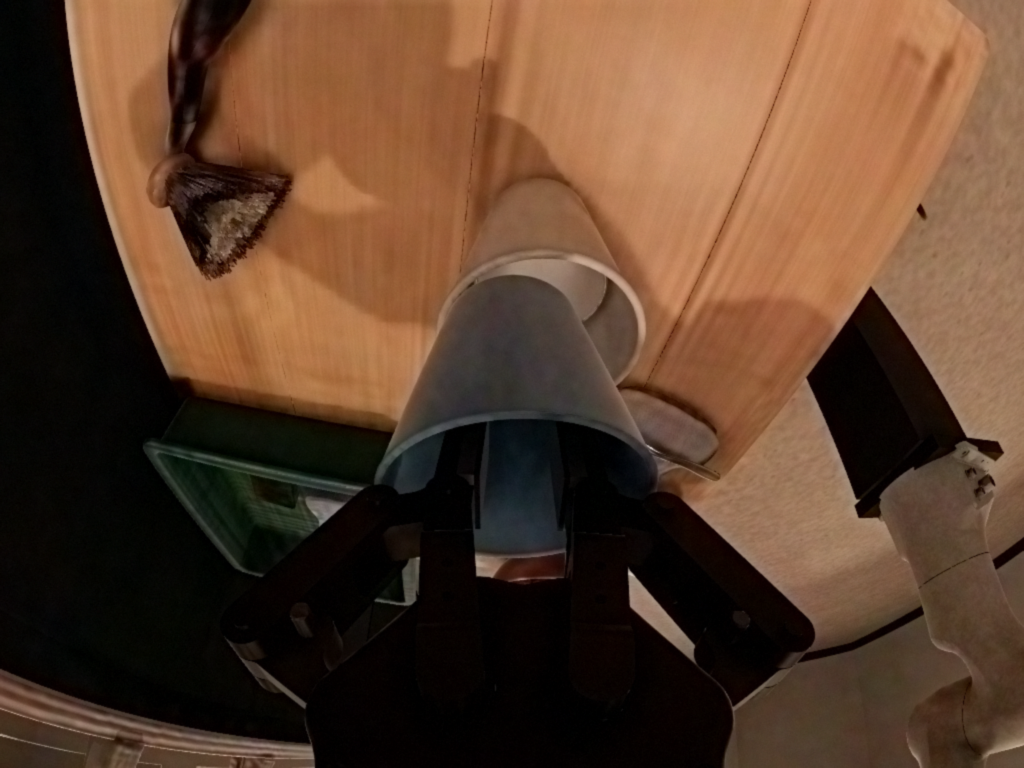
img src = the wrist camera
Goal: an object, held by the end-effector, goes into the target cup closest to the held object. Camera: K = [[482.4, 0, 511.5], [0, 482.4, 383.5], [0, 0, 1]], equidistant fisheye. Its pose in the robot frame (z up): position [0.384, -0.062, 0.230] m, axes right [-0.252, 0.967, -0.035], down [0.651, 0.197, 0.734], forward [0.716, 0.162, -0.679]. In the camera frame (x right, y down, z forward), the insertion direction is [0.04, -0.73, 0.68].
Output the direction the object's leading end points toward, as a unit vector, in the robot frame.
[0.02, -0.05, -1.00]

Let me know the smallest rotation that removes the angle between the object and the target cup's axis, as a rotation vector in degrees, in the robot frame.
[3, 1, 0]

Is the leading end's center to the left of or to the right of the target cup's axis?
left

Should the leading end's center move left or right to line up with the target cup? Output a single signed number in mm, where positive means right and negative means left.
12.2

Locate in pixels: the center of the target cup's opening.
(540, 344)

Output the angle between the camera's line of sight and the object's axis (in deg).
40

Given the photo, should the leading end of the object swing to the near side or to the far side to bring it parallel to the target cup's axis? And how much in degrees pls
0°

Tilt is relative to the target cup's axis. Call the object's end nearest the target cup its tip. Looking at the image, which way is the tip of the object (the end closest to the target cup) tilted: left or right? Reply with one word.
left

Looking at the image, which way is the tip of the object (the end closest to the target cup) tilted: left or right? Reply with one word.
left

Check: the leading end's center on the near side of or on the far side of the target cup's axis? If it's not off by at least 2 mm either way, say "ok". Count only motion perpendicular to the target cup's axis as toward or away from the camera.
near side

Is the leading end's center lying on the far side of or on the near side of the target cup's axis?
near side

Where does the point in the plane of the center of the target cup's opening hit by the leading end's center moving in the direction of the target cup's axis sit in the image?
(512, 315)

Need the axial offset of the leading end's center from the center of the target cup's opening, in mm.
6.5

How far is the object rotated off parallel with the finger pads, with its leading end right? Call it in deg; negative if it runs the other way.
-2

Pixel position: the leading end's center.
(511, 325)

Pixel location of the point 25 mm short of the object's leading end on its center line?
(512, 369)

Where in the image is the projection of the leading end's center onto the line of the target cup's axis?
(540, 355)
